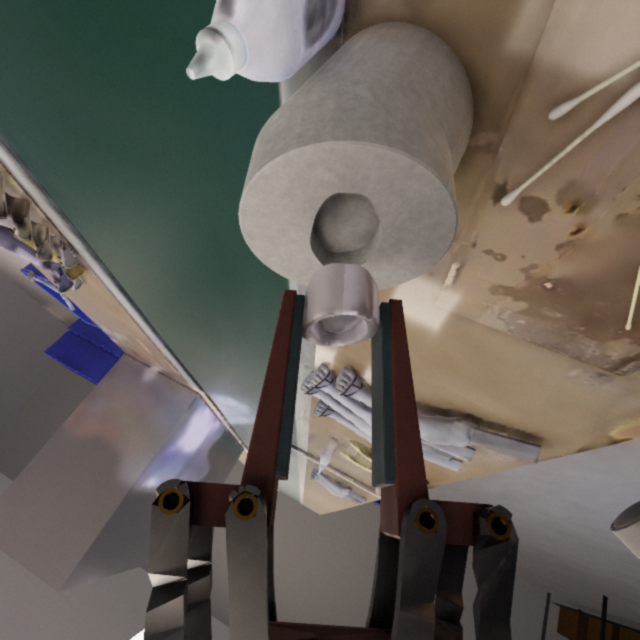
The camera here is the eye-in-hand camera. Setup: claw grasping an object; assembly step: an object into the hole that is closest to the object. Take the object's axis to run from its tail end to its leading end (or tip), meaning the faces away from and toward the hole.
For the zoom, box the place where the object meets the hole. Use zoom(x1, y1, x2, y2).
zoom(250, 180, 460, 390)
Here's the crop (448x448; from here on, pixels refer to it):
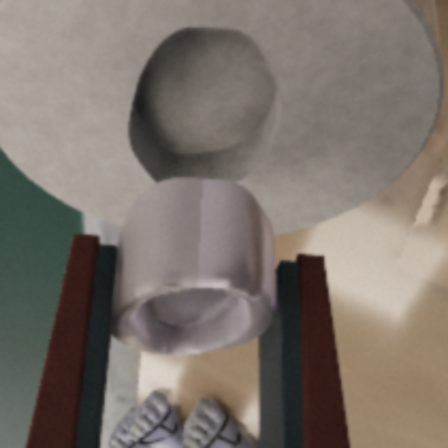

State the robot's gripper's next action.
Tilt the object's tail end 6° towards the camera, pivoting on its leading end. Then guide it straight in.
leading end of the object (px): (194, 244)
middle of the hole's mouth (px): (202, 123)
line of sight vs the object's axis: 65°
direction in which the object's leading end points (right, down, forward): [0.07, -0.93, 0.36]
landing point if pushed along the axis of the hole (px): (202, 122)
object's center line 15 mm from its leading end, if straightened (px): (189, 319)
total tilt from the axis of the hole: 6°
